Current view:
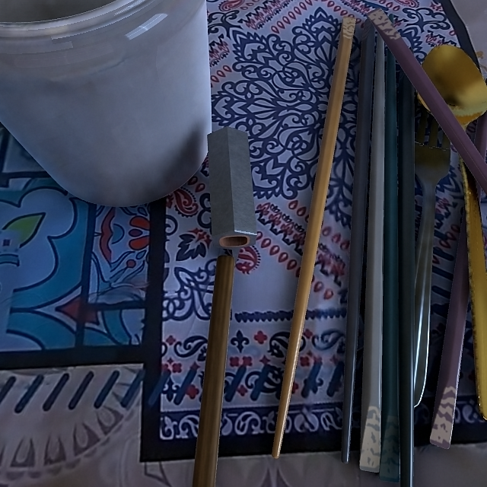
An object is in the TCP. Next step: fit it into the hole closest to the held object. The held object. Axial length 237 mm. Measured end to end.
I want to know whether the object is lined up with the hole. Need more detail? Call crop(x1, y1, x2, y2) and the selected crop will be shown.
crop(180, 210, 290, 320)
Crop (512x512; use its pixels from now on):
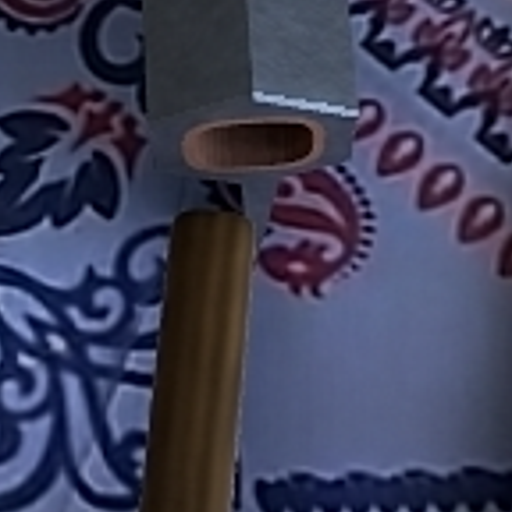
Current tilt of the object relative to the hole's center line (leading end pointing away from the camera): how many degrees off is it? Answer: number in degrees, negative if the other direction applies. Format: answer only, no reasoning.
4
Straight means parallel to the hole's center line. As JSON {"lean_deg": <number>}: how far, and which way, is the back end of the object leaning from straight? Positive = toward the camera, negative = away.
{"lean_deg": 4}
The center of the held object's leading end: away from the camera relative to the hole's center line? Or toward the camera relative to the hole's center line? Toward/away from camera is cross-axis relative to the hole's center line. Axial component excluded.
Away
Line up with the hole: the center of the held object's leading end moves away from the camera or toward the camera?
Toward
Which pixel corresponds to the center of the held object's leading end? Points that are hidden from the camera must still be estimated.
(214, 222)
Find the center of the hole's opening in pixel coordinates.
(253, 145)
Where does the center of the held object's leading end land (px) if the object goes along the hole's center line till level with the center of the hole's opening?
(212, 184)
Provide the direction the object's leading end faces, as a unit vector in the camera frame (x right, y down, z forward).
[0.07, -0.90, 0.43]
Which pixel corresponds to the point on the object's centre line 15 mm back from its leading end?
(197, 393)
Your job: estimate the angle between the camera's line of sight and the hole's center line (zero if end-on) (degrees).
68°
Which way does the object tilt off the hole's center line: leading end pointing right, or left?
Right
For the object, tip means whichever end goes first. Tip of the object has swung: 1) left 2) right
2
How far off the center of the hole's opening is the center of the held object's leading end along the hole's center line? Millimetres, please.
3.4 mm
